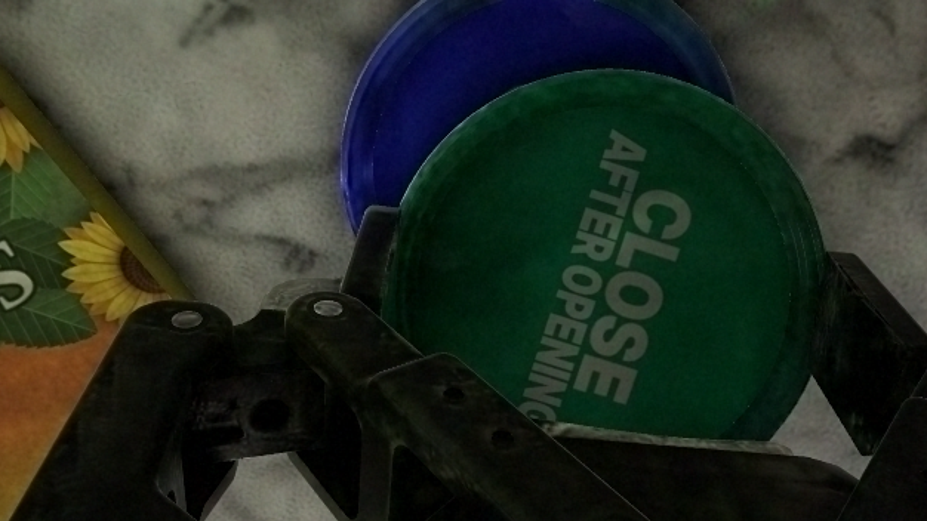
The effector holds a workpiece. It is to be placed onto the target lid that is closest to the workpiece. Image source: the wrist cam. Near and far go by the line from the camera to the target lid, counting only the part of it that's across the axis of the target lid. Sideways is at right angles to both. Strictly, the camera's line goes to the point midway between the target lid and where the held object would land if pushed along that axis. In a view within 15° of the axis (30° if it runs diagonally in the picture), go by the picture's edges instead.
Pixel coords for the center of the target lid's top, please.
(544, 175)
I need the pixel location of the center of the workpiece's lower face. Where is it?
(601, 294)
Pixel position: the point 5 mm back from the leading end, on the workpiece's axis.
(605, 298)
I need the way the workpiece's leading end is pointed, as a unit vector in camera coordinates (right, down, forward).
[-0.02, -0.14, 0.99]
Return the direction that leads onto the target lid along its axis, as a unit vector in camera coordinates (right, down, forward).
[-0.07, -0.39, 0.92]
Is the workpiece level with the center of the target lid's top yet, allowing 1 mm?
no
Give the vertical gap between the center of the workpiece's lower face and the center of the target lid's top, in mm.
21 mm
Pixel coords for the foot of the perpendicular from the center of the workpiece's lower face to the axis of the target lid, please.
(562, 208)
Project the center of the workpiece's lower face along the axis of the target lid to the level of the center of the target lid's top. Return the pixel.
(580, 253)
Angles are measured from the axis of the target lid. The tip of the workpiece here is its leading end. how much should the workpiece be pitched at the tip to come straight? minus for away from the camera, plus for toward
+15°
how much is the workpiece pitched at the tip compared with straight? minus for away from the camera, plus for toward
-15°
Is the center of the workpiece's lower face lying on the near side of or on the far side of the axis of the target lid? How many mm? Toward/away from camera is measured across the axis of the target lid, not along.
far side, 20 mm
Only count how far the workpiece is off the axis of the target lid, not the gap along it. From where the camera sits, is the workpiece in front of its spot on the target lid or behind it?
behind
